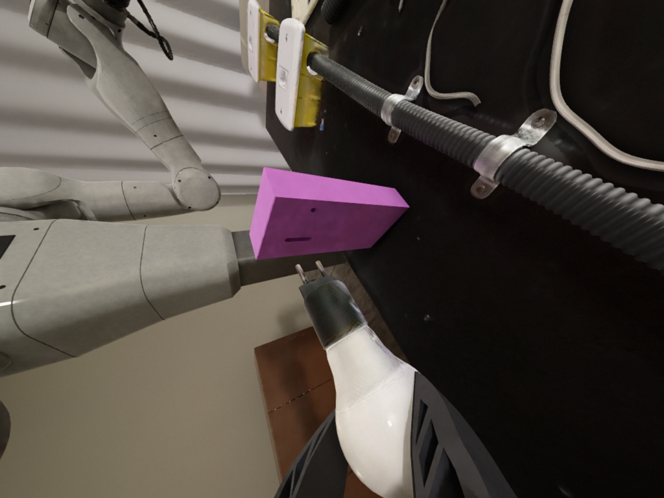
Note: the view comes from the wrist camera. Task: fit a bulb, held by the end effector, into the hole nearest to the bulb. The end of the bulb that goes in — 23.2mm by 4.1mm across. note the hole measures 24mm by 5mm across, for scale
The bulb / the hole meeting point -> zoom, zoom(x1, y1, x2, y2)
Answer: zoom(210, 200, 400, 390)
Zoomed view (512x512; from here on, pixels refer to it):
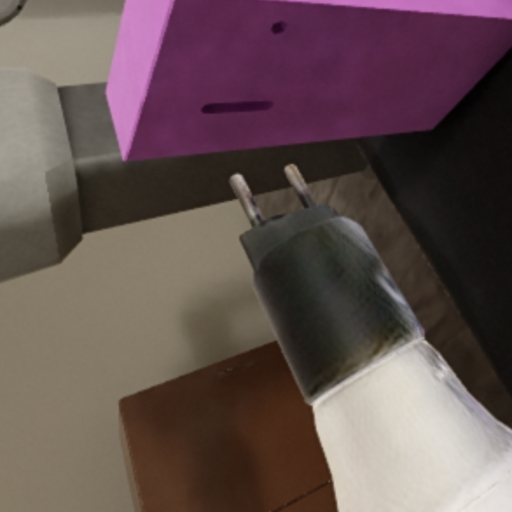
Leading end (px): (262, 171)
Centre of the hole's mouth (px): (238, 107)
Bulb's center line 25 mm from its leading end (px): (299, 242)
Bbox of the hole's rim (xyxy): [201, 100, 273, 113]
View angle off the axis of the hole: 57 deg
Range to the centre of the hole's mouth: 16.3 cm
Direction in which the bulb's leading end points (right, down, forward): [-0.47, -0.76, 0.45]
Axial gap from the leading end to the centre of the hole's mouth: 19.8 mm
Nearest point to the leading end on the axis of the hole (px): (260, 161)
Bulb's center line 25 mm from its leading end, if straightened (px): (292, 246)
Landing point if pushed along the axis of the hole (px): (242, 119)

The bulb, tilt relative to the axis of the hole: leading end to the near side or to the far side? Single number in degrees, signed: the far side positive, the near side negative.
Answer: 1

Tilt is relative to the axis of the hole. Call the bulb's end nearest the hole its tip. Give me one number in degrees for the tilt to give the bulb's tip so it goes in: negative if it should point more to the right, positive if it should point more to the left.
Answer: -5°

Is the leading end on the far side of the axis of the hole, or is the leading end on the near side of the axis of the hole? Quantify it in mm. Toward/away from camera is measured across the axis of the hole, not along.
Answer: 7.2 mm to the far side

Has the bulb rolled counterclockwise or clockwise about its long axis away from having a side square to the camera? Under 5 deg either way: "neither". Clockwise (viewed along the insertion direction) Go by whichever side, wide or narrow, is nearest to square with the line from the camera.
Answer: Clockwise
